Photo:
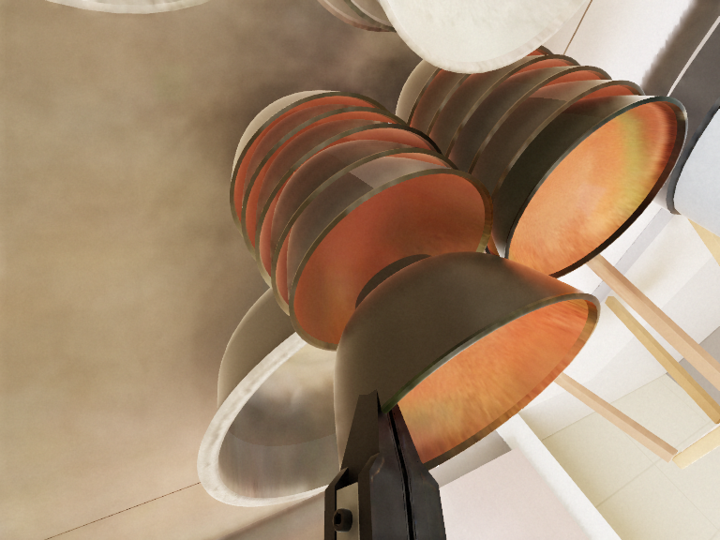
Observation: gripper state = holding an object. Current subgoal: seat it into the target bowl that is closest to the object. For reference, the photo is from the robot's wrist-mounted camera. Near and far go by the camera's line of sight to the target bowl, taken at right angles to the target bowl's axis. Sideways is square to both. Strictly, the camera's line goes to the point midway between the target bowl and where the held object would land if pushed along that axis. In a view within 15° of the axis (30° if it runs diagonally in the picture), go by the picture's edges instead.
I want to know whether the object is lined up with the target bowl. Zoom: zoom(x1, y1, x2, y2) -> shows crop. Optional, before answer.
zoom(160, 100, 590, 530)
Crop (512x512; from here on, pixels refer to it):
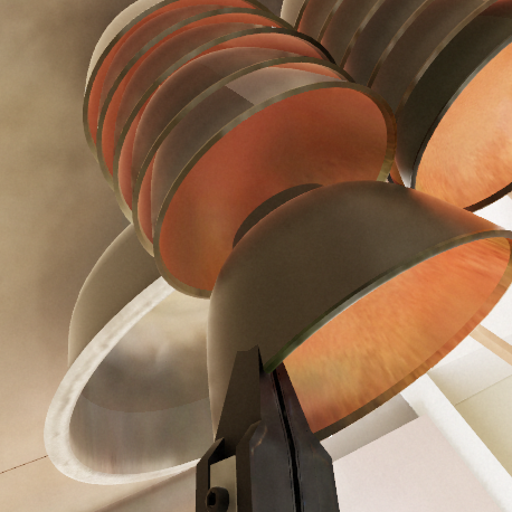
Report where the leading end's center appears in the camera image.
(285, 228)
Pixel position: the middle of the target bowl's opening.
(284, 206)
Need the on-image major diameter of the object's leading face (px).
120
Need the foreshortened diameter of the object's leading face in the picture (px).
64
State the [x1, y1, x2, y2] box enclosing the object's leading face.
[231, 182, 336, 268]
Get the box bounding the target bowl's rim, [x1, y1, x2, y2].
[160, 88, 392, 296]
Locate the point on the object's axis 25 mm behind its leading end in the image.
(317, 272)
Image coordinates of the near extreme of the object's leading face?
(263, 201)
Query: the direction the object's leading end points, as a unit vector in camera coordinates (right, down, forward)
[-0.44, -0.66, 0.61]
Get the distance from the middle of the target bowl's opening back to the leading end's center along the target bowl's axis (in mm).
12.8
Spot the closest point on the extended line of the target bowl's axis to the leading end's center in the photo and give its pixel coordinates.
(300, 225)
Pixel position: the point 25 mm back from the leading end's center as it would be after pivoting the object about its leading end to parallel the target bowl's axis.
(319, 271)
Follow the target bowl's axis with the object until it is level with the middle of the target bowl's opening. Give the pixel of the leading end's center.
(270, 208)
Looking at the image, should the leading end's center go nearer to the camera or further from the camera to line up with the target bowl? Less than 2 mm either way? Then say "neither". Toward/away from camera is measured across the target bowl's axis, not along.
further
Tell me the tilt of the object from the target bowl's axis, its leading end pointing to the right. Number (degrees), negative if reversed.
+2
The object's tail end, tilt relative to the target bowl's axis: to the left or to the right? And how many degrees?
2 degrees left
